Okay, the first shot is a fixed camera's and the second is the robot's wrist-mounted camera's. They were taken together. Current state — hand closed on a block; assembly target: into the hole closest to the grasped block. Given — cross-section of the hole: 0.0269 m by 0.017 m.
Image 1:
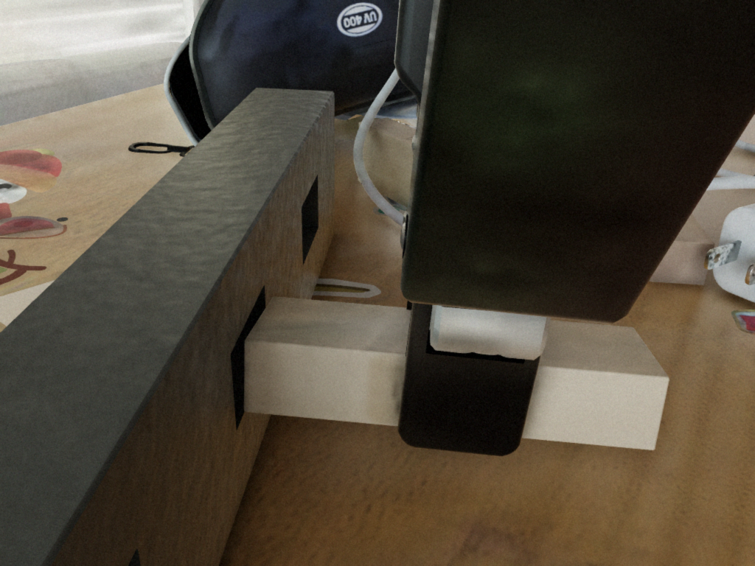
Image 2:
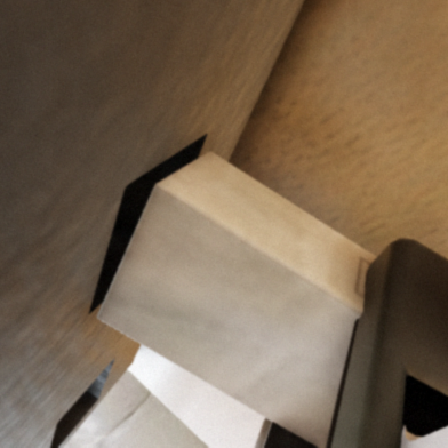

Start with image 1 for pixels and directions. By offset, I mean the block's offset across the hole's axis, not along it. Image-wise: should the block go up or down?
Down
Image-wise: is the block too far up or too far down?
Too far up
